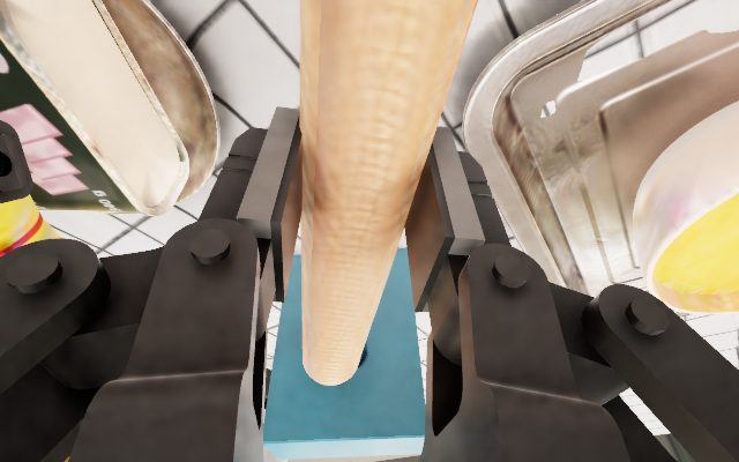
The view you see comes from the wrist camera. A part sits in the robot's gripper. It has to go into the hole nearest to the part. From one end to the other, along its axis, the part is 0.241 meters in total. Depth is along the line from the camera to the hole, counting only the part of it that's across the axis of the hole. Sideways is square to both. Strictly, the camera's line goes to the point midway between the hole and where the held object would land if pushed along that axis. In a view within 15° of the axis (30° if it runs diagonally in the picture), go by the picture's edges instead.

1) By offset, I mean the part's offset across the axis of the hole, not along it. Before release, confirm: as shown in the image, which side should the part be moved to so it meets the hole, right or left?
Right
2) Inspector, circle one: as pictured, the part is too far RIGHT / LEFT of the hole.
Left
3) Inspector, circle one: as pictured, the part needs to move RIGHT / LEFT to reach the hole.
Right
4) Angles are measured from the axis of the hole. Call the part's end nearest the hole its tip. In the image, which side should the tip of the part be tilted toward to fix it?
Right
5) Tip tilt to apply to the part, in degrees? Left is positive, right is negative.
-11°
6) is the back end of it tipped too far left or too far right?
right
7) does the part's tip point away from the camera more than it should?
yes
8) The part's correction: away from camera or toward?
Away from the camera.
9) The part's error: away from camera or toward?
Toward the camera.
